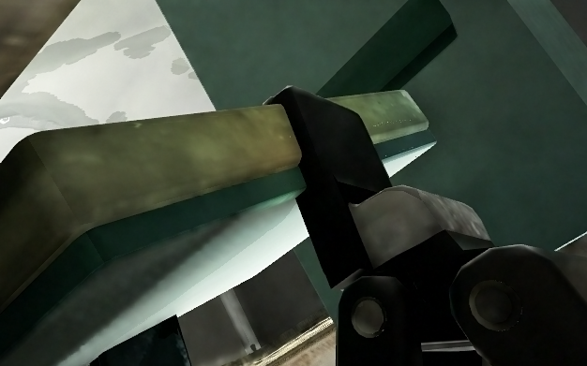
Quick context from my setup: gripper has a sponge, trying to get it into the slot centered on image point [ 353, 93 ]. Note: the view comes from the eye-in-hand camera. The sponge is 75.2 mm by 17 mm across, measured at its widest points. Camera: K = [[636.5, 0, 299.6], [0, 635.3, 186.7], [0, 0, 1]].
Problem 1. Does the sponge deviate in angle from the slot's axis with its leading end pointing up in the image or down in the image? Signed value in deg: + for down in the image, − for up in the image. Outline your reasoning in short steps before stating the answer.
Leading end at (323, 190)
50 mm back along its center line: (219, 230)
If it were straight, that would be at (188, 216)
The difference has a component of 14.8 px down in the image
At about 4.46 px/mm, that's 14.8 / 4.46 = 3.3 mm
Its tail end leans asin(3.3 / 50) = 4° that way, so its leading end points up in the image
Answer: -4

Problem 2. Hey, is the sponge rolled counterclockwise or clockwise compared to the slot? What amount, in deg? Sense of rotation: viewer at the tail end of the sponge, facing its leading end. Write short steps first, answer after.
Across its leading end, its midline runs from (307, 167) to (339, 214)
Matched to the slot, that would run from (306, 167) to (339, 214)
So it's rolled about 1° clockwise
Answer: clockwise, 1°

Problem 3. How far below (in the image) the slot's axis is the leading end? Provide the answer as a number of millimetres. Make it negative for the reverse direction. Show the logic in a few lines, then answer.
Leading end at (323, 190), slot at (353, 93)
Gap along the axis ≈ 21.8 mm
Pushed straight in, it lands at (365, 182)
Its miss has a component of 89.4 px down in the image
Scale that way ≈ 3.21 px/mm
Offset = 89.4 / 3.21 = 27.9 mm
Answer: 27.9

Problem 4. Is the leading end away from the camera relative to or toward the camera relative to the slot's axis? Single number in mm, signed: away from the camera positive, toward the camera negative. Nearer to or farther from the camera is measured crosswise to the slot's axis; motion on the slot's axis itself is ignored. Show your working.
Leading end at (323, 190), slot at (353, 93)
Gap along the axis ≈ 21.8 mm
Pushed straight in, it lands at (365, 182)
Its miss has a component of 4.4 px toward the camera
Scale that way ≈ 2.66 px/mm
Offset = 4.4 / 2.66 = 1.7 mm
Answer: -1.7

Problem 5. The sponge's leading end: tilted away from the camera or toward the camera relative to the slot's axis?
away

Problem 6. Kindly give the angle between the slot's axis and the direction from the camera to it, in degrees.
35°

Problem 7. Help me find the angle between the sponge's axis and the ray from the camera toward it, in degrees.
29°

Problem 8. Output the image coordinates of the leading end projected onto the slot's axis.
(309, 94)

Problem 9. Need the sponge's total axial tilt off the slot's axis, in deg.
11°
